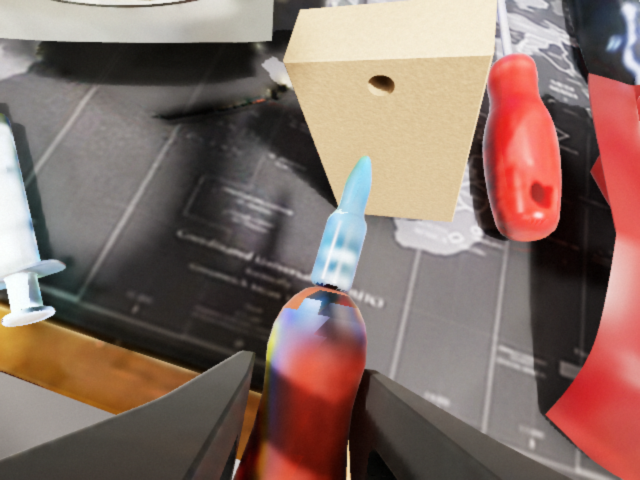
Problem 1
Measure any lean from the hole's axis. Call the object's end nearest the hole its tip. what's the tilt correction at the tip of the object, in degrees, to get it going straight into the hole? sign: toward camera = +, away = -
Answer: -9.4°
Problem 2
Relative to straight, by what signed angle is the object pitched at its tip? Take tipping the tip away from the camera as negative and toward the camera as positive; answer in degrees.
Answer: +9.4°
